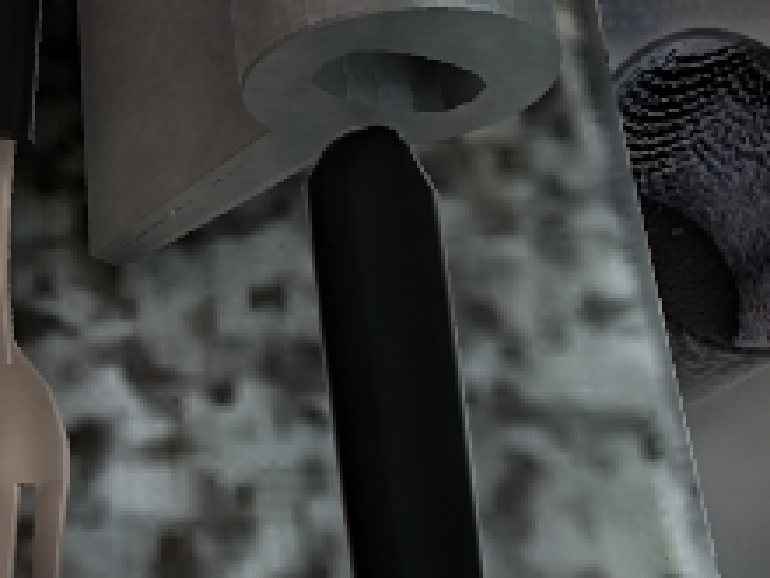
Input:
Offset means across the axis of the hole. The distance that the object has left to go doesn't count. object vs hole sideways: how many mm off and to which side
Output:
5 mm, left
